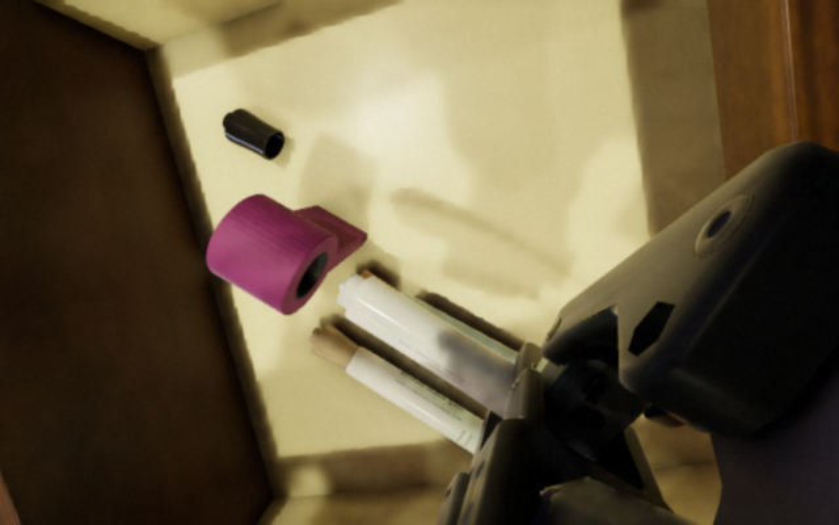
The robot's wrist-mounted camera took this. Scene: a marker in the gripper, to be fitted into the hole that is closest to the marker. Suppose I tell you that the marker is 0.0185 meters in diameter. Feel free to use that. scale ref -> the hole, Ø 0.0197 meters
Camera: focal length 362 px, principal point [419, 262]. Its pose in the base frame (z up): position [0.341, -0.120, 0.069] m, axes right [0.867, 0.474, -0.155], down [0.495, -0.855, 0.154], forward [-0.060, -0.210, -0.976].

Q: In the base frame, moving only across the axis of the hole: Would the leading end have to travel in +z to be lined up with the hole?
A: no
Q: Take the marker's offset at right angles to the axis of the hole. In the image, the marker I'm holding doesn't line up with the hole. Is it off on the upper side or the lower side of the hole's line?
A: upper
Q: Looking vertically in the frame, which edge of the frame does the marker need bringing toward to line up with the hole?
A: The bottom edge
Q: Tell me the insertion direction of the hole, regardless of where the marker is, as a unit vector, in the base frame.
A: [-1.00, 0.00, 0.00]
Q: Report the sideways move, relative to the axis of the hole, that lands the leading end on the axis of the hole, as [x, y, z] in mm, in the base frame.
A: [0.0, -4.8, -5.3]
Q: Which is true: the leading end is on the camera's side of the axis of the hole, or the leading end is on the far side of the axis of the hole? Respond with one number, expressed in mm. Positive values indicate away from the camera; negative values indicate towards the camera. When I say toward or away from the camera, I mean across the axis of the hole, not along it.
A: -6.7
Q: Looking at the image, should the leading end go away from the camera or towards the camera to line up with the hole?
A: away
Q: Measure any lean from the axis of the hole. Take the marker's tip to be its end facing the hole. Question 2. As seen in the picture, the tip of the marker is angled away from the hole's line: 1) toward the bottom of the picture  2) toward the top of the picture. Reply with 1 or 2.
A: 2
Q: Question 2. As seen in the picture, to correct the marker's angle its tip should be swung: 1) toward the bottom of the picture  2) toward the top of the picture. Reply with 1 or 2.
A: 1
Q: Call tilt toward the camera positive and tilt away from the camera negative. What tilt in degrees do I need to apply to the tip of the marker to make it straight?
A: +9.2°
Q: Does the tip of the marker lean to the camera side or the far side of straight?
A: It leans to the far side, by 9.2°.
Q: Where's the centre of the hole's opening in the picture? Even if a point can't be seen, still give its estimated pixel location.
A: [312, 275]
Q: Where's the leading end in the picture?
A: [340, 284]
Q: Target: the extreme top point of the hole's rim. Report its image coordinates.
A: [325, 254]
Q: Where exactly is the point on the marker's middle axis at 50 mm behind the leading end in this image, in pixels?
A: [453, 355]
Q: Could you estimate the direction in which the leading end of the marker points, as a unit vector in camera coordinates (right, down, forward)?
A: [-0.85, -0.49, 0.22]
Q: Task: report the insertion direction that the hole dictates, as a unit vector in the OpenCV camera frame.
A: [-0.87, -0.49, 0.06]
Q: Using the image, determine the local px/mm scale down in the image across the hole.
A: 2.5
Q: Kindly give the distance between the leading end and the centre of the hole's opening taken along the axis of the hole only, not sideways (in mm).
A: 12.8 mm
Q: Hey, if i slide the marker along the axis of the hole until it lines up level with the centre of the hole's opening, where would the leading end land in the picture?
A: [311, 267]
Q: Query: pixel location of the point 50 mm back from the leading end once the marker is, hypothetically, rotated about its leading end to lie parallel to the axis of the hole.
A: [454, 351]
